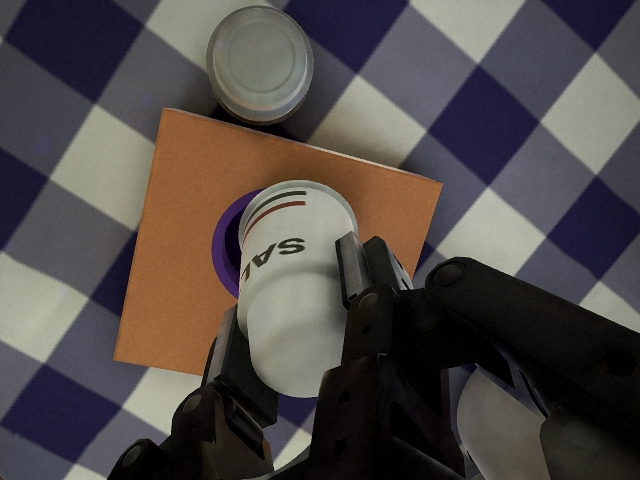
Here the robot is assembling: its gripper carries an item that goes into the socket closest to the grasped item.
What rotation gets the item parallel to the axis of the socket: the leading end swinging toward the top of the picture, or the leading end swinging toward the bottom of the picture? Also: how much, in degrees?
down, 15°

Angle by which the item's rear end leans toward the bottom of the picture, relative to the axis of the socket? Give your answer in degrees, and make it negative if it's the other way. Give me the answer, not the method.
+15

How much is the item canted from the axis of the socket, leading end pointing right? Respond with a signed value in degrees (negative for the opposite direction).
+3

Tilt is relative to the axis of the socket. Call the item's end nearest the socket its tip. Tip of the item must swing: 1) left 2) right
1

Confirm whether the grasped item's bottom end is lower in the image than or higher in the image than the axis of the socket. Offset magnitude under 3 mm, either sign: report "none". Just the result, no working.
higher

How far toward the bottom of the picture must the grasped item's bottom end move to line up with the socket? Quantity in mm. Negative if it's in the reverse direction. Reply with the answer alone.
+12

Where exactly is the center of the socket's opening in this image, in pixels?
(276, 250)

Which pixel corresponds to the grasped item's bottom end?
(298, 233)

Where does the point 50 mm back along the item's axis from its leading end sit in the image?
(303, 313)

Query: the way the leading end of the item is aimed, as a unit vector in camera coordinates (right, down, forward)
[-0.07, -0.49, 0.87]

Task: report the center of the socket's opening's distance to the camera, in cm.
21.5 cm

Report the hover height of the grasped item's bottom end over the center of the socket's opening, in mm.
21 mm

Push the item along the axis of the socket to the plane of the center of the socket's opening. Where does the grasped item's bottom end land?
(294, 222)

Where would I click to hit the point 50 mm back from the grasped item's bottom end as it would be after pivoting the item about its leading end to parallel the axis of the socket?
(311, 273)
